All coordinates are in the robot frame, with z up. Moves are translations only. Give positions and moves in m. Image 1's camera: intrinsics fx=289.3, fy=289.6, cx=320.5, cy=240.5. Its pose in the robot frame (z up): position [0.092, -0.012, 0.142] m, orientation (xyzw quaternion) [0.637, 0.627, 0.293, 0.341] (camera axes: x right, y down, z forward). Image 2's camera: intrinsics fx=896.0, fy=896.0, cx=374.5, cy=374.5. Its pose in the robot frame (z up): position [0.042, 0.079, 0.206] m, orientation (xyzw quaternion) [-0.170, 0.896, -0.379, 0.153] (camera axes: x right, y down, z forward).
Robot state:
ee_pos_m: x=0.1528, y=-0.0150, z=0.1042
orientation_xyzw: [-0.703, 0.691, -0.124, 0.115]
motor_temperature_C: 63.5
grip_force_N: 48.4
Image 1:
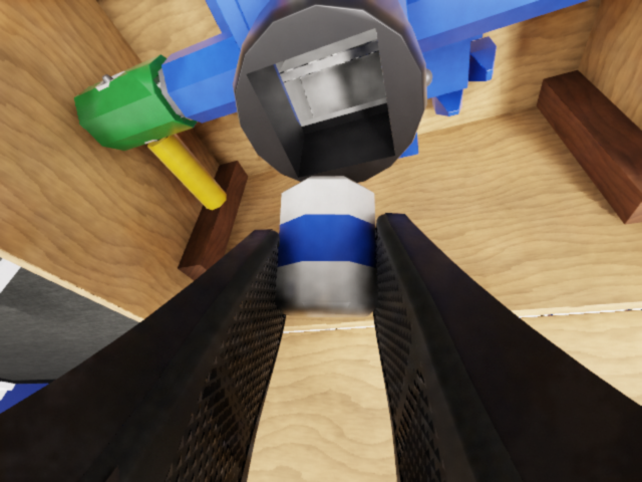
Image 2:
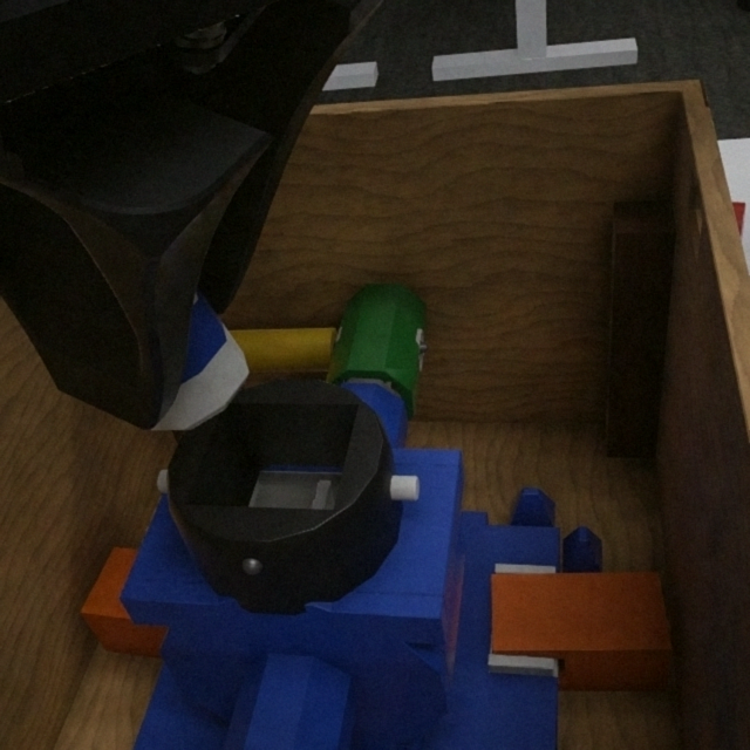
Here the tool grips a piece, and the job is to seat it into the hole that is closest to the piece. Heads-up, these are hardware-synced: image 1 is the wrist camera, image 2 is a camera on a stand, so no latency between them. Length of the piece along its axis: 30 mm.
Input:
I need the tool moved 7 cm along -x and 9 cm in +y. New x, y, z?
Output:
x=0.0828, y=0.0750, z=0.1042
